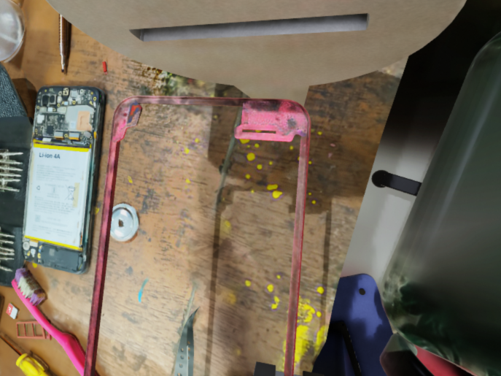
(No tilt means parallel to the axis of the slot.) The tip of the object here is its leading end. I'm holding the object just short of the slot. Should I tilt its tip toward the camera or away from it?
Toward the camera.
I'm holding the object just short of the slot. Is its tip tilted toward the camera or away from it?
Away from the camera.
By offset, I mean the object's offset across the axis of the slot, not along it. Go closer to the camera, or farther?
Closer.
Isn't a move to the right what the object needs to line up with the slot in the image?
Yes
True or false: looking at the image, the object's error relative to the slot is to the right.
False
